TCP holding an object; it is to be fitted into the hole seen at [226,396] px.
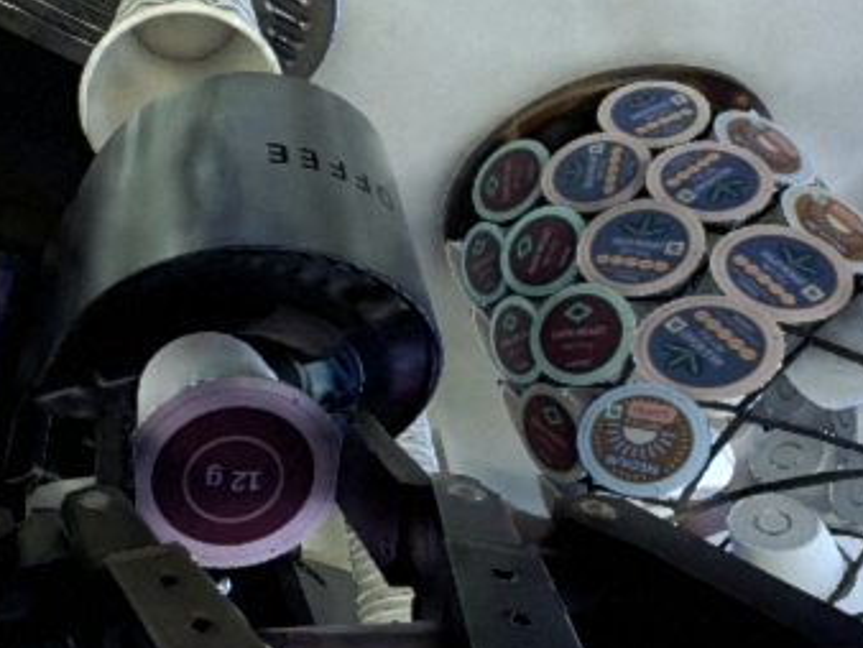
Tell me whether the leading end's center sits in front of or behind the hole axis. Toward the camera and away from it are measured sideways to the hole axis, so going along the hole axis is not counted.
In front

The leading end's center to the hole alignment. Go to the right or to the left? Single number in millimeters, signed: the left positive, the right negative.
-6.9

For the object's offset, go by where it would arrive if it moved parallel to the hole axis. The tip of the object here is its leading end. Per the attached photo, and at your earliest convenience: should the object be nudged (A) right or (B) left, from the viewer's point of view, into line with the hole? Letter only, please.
A

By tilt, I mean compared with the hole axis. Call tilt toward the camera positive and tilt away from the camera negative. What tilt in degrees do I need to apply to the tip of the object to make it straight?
+25.8°

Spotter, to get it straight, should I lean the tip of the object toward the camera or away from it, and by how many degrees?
Toward the camera, 25.8°

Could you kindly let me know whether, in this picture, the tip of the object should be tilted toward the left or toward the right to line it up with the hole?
The tip should be tilted toward the right.

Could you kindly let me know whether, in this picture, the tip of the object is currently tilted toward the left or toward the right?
The tip is tilted toward the left.
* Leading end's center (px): (203, 391)
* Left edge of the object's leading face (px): (138, 396)
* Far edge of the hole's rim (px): (226, 443)
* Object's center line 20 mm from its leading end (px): (215, 426)
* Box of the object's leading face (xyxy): [138, 331, 267, 447]
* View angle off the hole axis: 53.1 degrees
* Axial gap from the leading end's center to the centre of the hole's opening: 18.3 mm
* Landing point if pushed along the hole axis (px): (203, 342)
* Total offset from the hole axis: 27.7 mm
